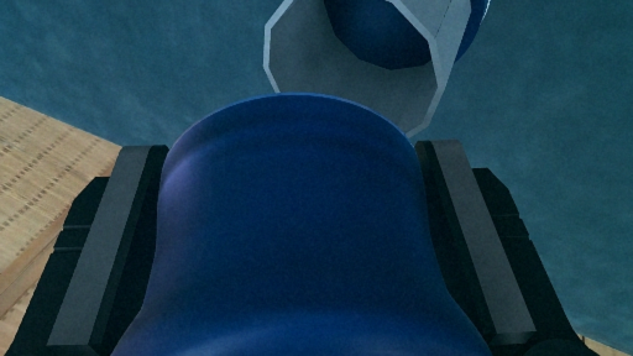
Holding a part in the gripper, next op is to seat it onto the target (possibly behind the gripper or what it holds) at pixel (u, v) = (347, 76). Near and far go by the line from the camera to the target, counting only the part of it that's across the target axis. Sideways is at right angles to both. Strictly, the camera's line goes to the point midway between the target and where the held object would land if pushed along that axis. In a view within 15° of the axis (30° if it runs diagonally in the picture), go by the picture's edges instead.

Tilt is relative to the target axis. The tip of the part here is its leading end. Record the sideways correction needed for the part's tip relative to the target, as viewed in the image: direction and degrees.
Right, 24°
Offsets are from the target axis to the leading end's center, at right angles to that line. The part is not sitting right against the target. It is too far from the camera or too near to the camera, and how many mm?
Too far from the camera, by 7.3 mm.
